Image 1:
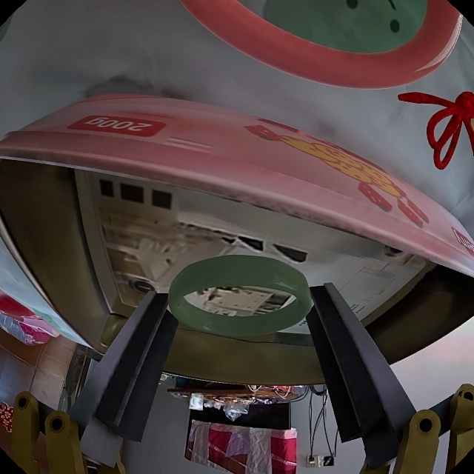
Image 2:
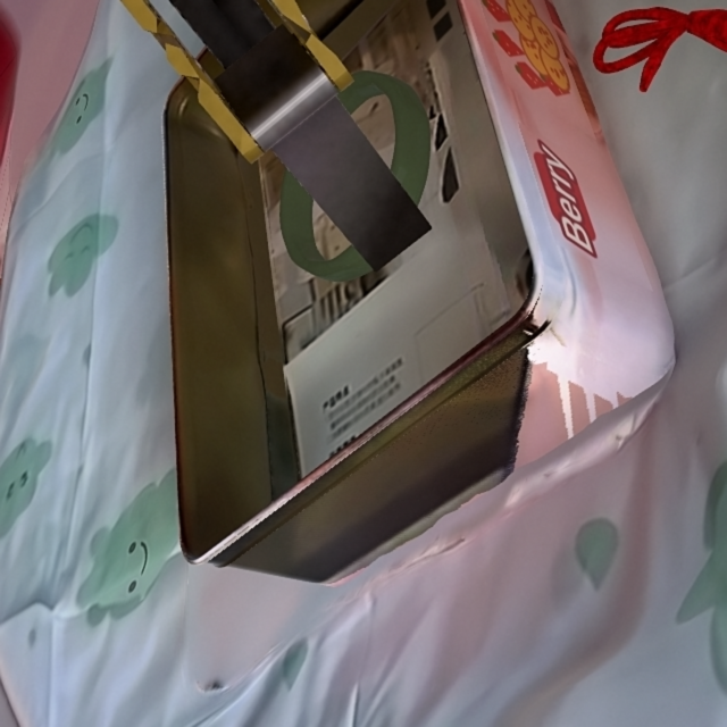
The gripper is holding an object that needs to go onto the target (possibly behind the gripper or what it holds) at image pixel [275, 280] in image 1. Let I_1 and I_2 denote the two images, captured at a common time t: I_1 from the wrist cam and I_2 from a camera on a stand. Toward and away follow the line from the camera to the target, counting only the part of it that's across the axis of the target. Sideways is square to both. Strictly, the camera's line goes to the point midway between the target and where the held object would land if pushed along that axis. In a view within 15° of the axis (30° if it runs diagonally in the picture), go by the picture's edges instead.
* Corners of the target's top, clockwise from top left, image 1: (84,103), (459,228), (337,336), (121,303)
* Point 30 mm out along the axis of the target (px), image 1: (278,333)
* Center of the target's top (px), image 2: (404,220)
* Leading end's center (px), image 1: (240,294)
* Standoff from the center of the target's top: 8.4 mm
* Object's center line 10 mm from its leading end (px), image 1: (239,312)
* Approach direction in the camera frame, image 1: [0.05, -0.69, 0.73]
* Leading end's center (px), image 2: (366,182)
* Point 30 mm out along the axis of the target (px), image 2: (332,186)
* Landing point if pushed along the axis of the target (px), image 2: (385,191)
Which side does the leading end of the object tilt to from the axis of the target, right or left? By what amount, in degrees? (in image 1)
2° left
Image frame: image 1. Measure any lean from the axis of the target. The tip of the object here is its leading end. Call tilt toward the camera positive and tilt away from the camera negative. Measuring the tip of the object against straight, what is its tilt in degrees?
+5°
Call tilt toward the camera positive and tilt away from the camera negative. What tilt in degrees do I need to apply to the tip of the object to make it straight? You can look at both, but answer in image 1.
-5°
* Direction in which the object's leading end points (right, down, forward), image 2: [0.79, 0.20, 0.58]
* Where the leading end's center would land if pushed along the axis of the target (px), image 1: (240,280)
